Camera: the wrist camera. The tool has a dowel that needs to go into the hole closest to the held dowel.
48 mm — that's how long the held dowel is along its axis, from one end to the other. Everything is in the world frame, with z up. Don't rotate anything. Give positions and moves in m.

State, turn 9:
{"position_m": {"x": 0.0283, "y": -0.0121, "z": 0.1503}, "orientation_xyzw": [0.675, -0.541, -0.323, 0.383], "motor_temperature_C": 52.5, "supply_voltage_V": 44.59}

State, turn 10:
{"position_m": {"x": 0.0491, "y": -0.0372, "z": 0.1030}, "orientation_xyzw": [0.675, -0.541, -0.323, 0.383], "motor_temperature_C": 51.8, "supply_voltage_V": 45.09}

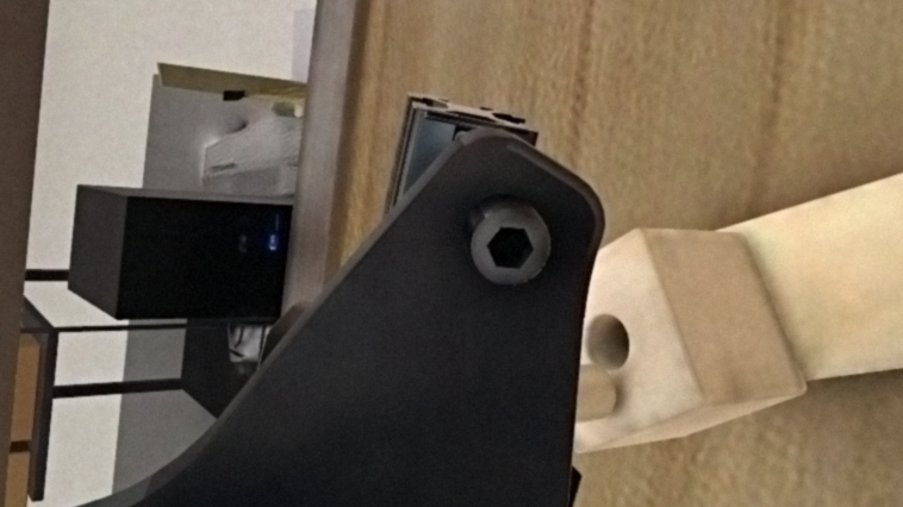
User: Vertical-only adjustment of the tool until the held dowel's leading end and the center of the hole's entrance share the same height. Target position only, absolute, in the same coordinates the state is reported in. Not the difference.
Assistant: {"x": 0.0491, "y": -0.0372, "z": 0.1014}

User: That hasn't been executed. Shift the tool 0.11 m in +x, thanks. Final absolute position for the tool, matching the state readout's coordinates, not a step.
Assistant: {"x": 0.1591, "y": -0.0372, "z": 0.1030}

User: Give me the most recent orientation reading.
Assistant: [0.675, -0.541, -0.323, 0.383]
